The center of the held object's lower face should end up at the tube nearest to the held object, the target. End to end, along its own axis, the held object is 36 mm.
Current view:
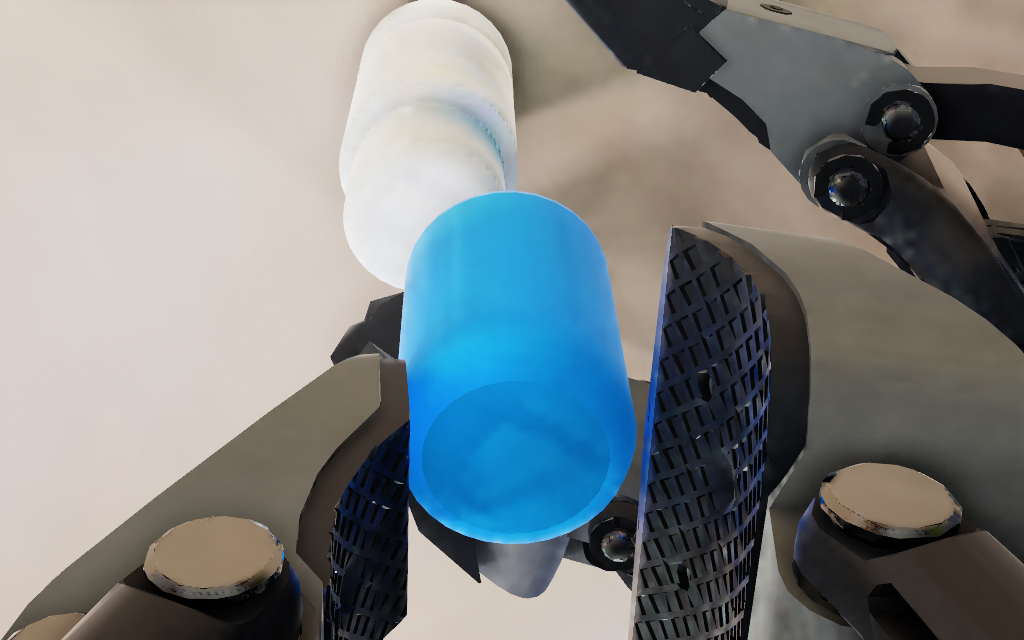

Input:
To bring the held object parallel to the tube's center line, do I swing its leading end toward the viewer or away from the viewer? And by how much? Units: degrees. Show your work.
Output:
Leading end at (507, 282)
30 mm back along its center line: (514, 424)
If it were straight, that would be at (514, 428)
The difference has a component of 3.9 px toward the viewer
At about 8.11 px/mm, that's 3.9 / 8.11 = 0.5 mm
Its tail end leans asin(0.5 / 30) = 1° that way, so its leading end points away from the viewer
=> 1° toward
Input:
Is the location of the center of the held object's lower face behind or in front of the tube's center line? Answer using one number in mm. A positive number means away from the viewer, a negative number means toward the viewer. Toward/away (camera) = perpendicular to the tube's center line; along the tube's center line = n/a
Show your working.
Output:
Leading end at (507, 282), tube at (425, 224)
Gap along the axis ≈ 16.6 mm
Pushed straight on, it lands at (504, 222)
Its miss has a component of 3.9 px toward the viewer
Scale that way ≈ 6.76 px/mm
Offset = 3.9 / 6.76 = 0.6 mm
=> -0.6
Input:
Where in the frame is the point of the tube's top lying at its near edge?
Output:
(424, 147)
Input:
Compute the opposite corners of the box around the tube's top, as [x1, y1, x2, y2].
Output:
[342, 148, 507, 296]
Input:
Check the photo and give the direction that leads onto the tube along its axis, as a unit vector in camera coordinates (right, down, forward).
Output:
[-0.03, -0.51, 0.86]
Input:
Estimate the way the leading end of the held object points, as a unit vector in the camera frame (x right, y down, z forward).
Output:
[-0.03, -0.50, 0.87]
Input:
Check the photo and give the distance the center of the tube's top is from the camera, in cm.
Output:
16.5 cm
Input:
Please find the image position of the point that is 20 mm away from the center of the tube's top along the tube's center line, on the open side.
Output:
(419, 299)
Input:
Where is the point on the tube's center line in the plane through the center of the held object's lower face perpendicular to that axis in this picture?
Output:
(420, 285)
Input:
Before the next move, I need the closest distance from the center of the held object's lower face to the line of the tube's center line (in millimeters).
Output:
10.5
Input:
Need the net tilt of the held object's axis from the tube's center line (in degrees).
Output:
1
